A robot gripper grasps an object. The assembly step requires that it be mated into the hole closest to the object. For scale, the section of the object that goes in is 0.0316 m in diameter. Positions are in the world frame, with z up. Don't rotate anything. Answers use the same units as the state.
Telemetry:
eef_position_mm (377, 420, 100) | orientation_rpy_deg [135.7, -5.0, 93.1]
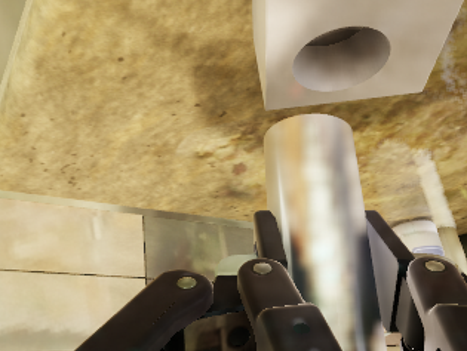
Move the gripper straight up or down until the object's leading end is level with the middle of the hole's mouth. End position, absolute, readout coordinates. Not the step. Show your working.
Now at (377, 420, 100)
Move by (0, 0, -25)
x: 377 + 0 = 377
y: 420 + 0 = 420
z: 100 - 25 = 75
Final answer: (377, 420, 75)
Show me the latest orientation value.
[135.7, -5.0, 93.1]
